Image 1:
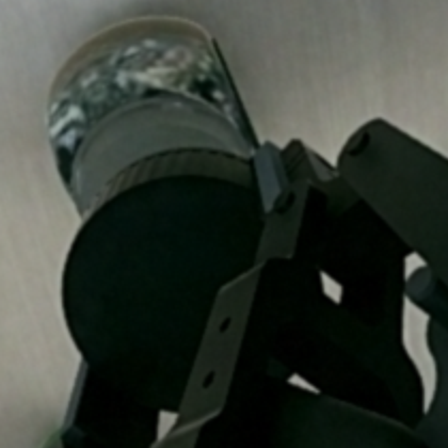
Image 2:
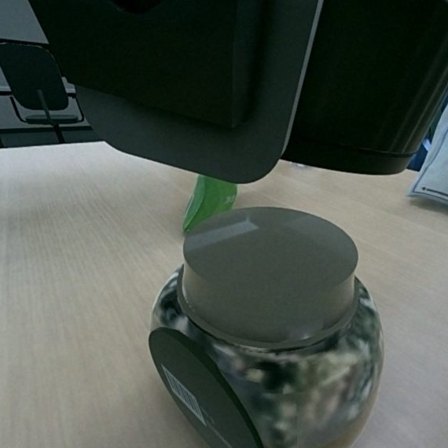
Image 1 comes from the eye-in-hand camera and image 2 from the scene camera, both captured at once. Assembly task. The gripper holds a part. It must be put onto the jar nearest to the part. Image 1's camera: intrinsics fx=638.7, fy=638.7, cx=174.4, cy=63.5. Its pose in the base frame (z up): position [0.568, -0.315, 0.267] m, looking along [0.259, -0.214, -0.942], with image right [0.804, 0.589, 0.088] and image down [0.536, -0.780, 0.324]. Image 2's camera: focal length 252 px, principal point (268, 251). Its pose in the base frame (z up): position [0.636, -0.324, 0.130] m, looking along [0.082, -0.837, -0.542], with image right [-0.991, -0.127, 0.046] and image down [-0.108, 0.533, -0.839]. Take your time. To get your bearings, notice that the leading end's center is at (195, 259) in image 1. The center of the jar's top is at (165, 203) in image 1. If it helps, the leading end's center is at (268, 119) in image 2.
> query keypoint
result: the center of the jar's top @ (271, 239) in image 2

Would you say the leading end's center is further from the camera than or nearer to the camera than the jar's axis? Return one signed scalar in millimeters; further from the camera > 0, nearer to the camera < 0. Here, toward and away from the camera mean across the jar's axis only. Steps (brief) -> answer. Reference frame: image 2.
Image 2: leading end at (268, 119), jar at (271, 239)
Image 1: leading end at (195, 259), jar at (165, 203)
Let g be the gap along the axis, d the offset away from image 2's camera, and s the offset to the right in image 2
s ≈ -2.4 mm
In image 2 it looks 27.6 mm out along the axis: 0.86 g + 0.5 d + 0.01 s = 27.6
In image 1 it looks 5.6 mm across the axis (right is positive): -0.6 d - 0.8 s = 5.6
Solving: g = 35.7 mm, d = -6.1 mm
Answer: -6.1

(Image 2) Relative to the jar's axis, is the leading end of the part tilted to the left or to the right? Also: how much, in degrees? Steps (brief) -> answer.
Leading end at (268, 119)
10 mm back along its center line: (279, 66)
If it were straight, that would be at (270, 65)
The difference has a component of 9.7 px to the right
At about 4.81 px/mm, that's 9.7 / 4.81 = 2.0 mm
Its back end leans asin(2.0 / 10) = 12° that way, so its leading end points to the left
Answer: Left, 12 degrees

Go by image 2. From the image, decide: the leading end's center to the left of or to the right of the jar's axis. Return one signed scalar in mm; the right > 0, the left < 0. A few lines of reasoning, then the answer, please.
Leading end at (268, 119), jar at (271, 239)
Gap along the axis ≈ 35.5 mm
Pushed straight on, it lands at (263, 249)
Its miss has a component of 7.7 px to the left
Scale that way ≈ 3.16 px/mm
Offset = 7.7 / 3.16 = 2.4 mm
Answer: -2.4

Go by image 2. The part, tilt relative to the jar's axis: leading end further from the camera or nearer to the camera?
Further
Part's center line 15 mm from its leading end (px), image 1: (192, 290)
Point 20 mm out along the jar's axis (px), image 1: (171, 239)
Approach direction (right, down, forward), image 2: [-0.05, 0.84, 0.54]
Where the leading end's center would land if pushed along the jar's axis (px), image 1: (181, 191)
